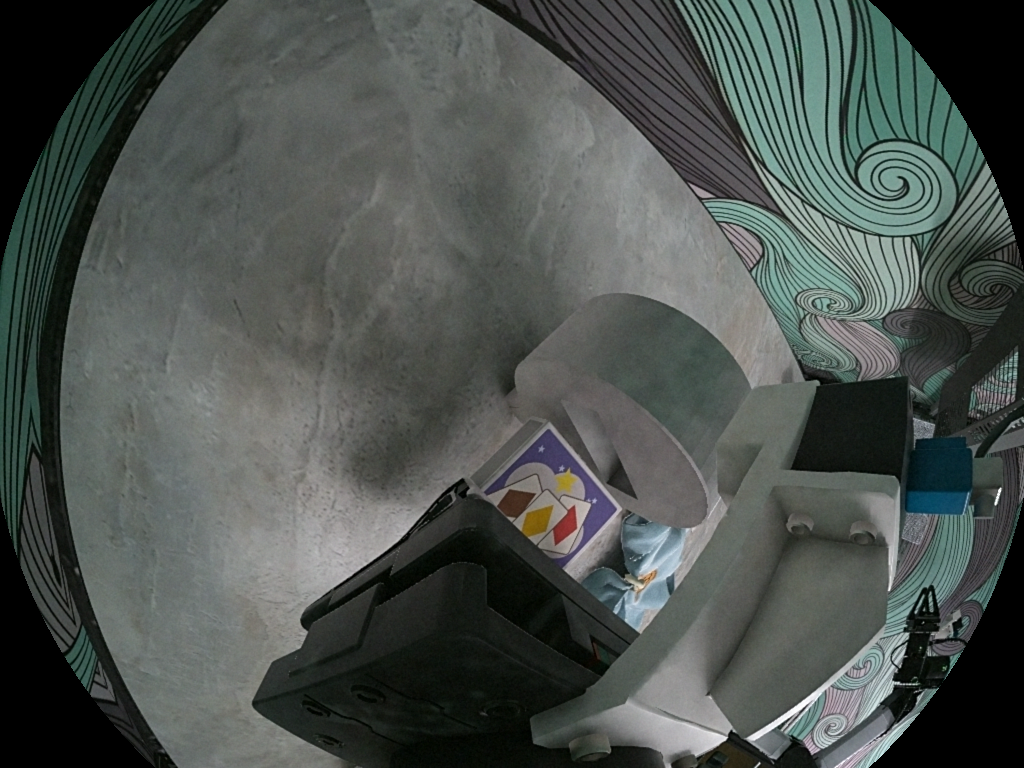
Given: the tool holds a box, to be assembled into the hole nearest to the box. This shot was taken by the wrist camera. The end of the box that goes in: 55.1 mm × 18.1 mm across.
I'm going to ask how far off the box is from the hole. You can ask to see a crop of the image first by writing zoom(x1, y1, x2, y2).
zoom(440, 290, 670, 520)
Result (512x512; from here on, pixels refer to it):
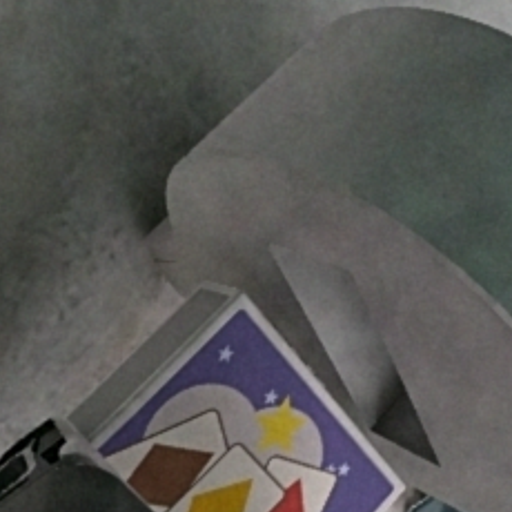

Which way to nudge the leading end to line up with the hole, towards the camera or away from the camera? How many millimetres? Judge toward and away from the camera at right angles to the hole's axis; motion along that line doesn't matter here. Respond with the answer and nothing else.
14.0 mm towards

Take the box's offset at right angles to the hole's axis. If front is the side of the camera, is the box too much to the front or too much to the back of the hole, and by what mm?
Too much to the back, 14.0 mm.

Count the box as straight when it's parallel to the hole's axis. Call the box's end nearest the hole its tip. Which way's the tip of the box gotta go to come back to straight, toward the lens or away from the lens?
Away

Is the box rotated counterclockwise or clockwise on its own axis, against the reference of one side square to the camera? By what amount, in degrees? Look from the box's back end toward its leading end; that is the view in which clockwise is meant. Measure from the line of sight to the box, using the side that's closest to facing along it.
29 degrees clockwise

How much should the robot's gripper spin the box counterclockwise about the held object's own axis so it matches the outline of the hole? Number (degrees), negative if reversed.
-19

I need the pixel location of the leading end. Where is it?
(311, 385)

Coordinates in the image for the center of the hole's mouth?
(362, 365)

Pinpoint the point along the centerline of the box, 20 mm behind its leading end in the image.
(238, 460)

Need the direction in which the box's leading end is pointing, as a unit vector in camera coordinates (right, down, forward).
[0.71, -0.67, 0.23]

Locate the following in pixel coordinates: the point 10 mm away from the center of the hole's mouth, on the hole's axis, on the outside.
(327, 406)

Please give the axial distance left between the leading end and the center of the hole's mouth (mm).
4.9

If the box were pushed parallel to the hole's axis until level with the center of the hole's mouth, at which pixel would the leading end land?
(327, 367)
